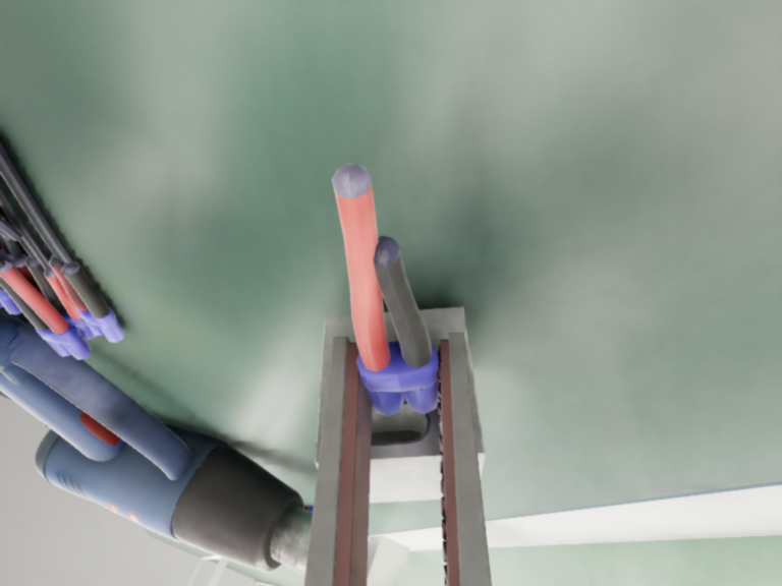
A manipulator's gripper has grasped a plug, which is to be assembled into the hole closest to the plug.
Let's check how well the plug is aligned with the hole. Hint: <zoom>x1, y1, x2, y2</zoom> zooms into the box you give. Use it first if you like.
<zoom>260, 230, 520, 490</zoom>
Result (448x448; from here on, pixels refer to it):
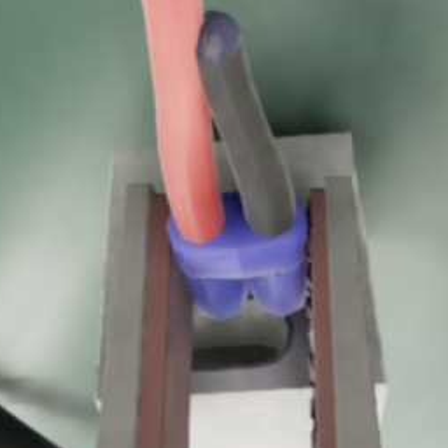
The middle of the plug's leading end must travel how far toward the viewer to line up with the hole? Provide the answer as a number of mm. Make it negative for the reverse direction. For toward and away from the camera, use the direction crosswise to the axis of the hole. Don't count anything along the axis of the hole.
4.9
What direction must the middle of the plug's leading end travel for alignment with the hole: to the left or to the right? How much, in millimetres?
5.2 mm left
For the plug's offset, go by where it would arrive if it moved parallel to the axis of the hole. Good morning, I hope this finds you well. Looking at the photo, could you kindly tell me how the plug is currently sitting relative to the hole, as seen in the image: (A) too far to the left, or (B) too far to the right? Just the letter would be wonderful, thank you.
B
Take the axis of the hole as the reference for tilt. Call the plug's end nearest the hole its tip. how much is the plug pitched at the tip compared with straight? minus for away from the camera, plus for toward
-3°
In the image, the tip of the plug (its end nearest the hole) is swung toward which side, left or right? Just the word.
right
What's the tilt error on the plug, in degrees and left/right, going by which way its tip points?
2° right
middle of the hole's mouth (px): [222, 332]
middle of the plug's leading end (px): [250, 293]
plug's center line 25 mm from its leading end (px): [235, 216]
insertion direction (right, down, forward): [0.08, 0.61, 0.79]
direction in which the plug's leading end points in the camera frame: [0.10, 0.57, 0.81]
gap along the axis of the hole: 1.3 mm
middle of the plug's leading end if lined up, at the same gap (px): [221, 329]
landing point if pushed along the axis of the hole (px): [251, 297]
